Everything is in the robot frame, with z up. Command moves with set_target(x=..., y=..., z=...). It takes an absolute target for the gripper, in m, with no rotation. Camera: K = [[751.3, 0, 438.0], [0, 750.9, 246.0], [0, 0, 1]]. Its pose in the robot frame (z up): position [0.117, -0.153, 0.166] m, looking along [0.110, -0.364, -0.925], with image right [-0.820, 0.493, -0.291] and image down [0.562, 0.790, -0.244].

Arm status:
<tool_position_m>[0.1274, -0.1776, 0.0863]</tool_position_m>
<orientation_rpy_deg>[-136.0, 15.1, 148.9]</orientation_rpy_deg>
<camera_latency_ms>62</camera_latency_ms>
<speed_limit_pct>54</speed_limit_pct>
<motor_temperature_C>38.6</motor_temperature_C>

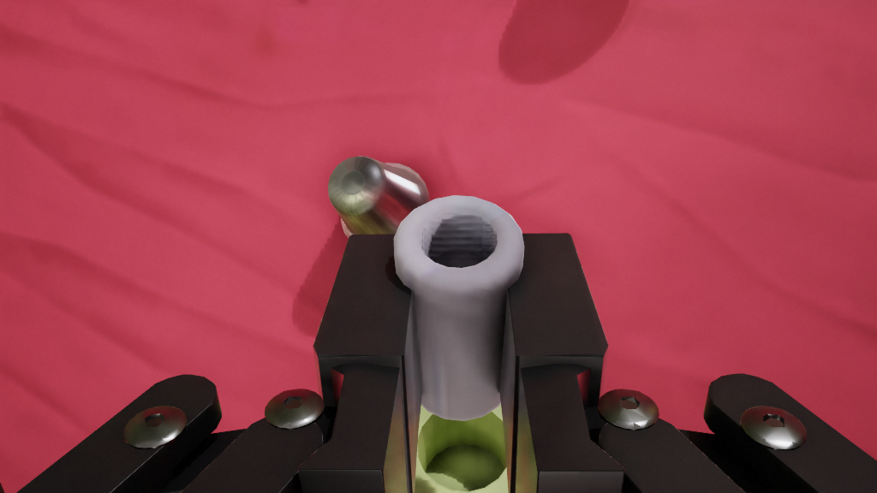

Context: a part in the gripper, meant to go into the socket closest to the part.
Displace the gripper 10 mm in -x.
set_target(x=0.1174, y=-0.1776, z=0.0863)

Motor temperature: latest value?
38.6 C

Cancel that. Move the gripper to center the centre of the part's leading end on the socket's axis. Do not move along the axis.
set_target(x=0.1266, y=-0.1790, z=0.0855)
